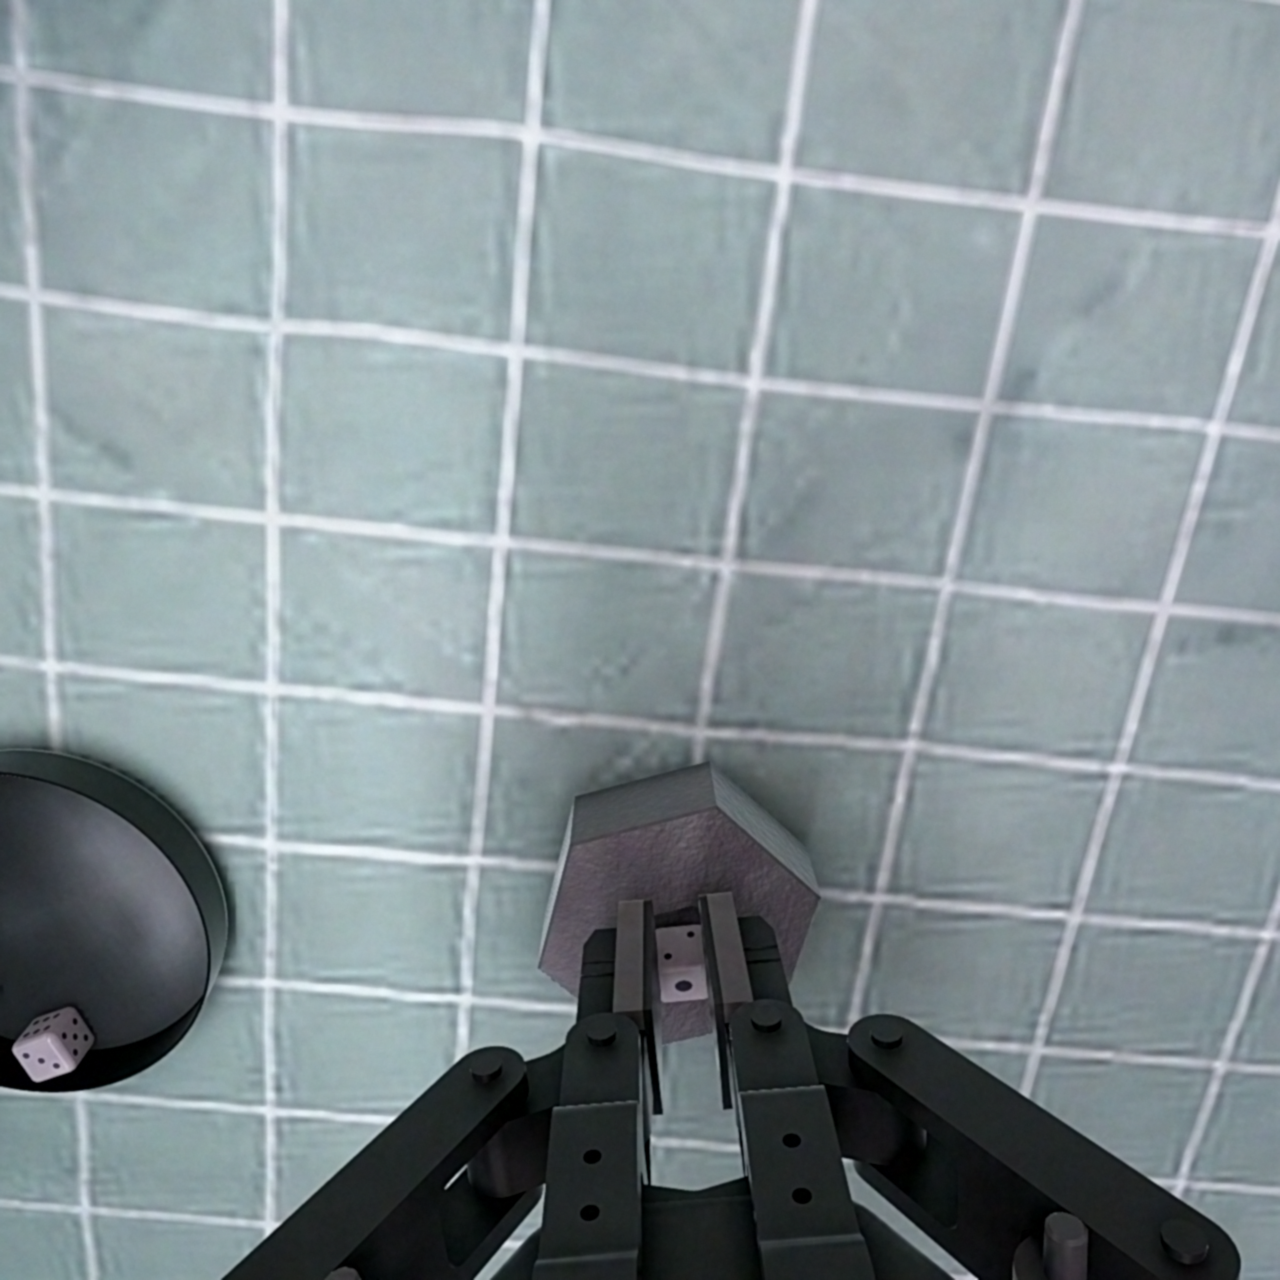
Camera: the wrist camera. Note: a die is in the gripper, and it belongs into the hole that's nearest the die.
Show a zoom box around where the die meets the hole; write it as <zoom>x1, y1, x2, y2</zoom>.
<zoom>590, 860, 720, 990</zoom>
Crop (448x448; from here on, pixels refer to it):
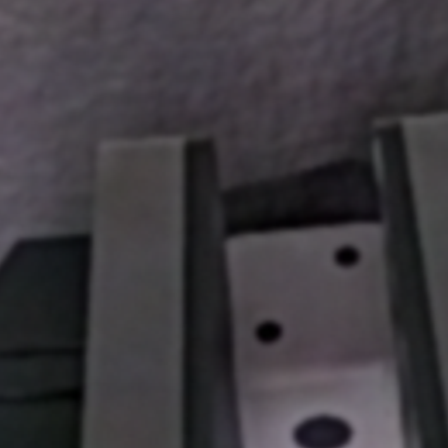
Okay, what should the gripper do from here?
Swing the die's tail end 15° towards the camera, pivoting on its leading end. Twist it 10° counterclockwise, as seen from its tail end. Then push it straight in.
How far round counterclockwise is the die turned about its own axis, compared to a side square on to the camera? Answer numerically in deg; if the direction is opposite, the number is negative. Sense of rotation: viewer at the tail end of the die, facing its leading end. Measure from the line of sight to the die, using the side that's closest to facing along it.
+2
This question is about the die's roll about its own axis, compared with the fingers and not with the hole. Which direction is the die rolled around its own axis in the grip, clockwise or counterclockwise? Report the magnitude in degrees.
Counterclockwise, 1°
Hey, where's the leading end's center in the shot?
[309, 280]
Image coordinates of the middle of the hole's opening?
[303, 257]
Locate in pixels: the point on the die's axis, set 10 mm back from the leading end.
[321, 414]
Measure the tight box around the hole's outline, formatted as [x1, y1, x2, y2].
[180, 151, 423, 361]
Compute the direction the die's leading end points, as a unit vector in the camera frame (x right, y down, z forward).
[-0.04, -0.56, 0.83]
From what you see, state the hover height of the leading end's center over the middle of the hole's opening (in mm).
2.1 mm
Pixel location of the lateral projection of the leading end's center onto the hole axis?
[304, 278]
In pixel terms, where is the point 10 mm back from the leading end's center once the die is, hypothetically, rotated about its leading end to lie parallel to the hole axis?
[317, 380]
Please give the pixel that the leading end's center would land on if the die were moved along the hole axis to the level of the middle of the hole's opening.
[308, 260]
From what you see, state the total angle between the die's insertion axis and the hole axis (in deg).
15°
